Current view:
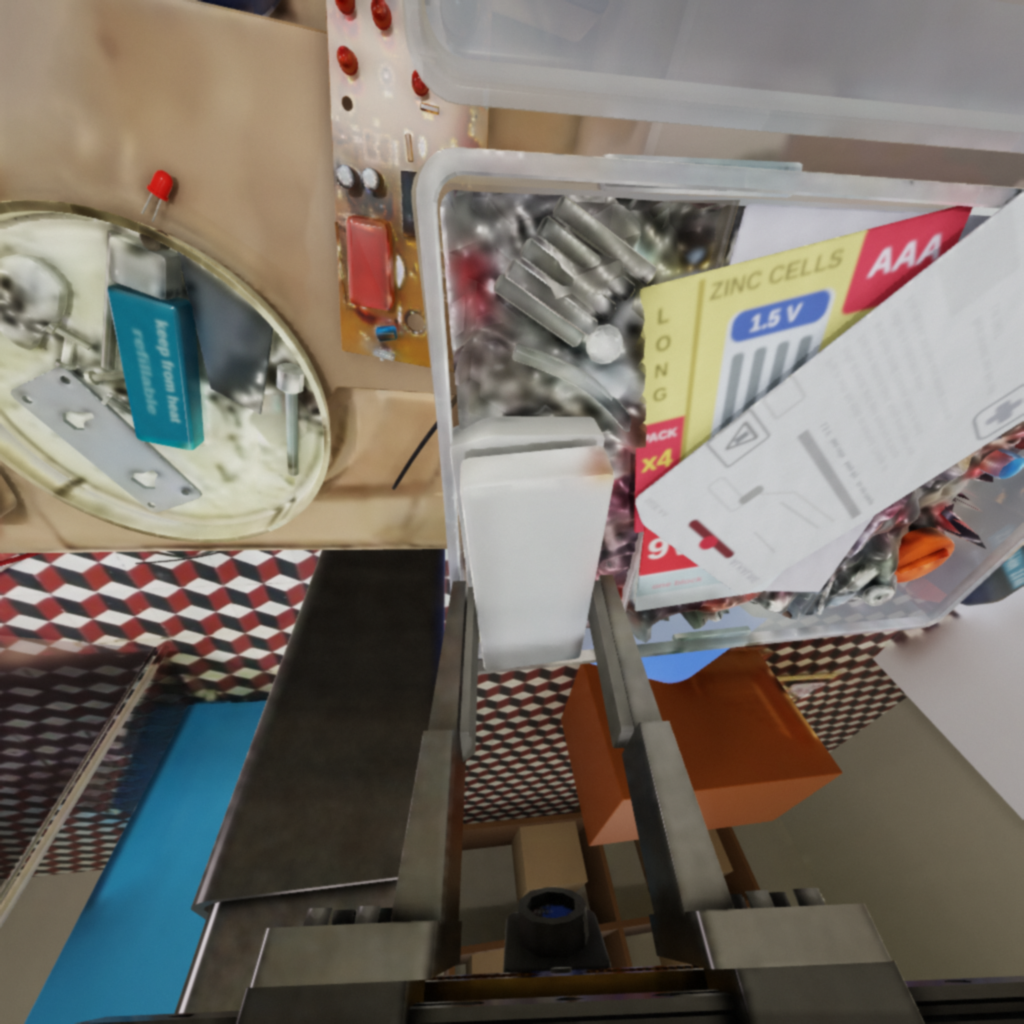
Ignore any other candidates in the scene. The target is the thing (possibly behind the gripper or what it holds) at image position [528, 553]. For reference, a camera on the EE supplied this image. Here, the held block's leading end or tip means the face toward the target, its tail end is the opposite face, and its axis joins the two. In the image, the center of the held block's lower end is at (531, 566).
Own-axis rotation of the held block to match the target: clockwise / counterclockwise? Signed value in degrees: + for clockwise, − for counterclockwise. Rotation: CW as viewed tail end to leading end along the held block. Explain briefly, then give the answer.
Across its leading end, its midline runs from (474, 573) to (587, 560)
Matched to the target, that would run from (474, 572) to (587, 560)
So it's rolled about 1° counterclockwise
Answer: 1

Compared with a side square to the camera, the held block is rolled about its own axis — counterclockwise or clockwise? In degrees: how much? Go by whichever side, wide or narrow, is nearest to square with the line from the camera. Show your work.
Across its leading end, its midline runs from (474, 573) to (587, 560)
Square to the camera, that would run from (475, 578) to (587, 554)
So it's rolled about 9° clockwise
Answer: clockwise, 9°

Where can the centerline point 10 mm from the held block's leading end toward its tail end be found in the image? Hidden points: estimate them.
(537, 593)

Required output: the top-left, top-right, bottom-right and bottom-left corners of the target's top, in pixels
(447, 440), (608, 428), (580, 626), (473, 639)

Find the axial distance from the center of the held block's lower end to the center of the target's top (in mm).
6.2 mm

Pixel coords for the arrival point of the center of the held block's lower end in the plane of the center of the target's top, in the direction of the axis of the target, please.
(528, 552)

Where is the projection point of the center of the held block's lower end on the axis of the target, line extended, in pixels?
(531, 566)

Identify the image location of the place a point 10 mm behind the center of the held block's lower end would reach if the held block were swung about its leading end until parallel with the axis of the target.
(537, 591)

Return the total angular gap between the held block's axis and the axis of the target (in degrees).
4°
